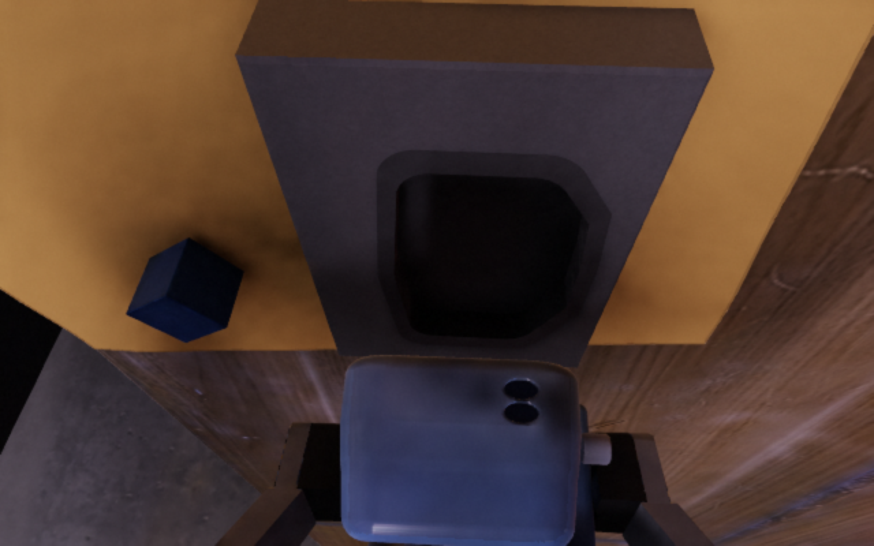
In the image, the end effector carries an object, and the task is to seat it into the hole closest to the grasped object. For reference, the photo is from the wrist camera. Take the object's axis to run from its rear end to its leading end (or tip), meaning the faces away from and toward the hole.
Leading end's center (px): x=470, y=397
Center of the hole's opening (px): x=484, y=273
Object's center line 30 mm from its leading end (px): x=467, y=531
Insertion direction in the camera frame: [0.06, -0.83, 0.56]
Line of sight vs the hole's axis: 56°
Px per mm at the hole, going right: 3.2
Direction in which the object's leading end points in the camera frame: [0.04, -0.92, 0.40]

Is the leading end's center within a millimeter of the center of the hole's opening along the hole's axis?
No
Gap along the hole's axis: 47.1 mm
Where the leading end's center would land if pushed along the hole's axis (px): x=474, y=245

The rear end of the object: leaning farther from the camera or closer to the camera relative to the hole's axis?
Farther

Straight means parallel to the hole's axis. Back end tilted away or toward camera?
away

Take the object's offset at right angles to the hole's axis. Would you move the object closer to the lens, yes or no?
No
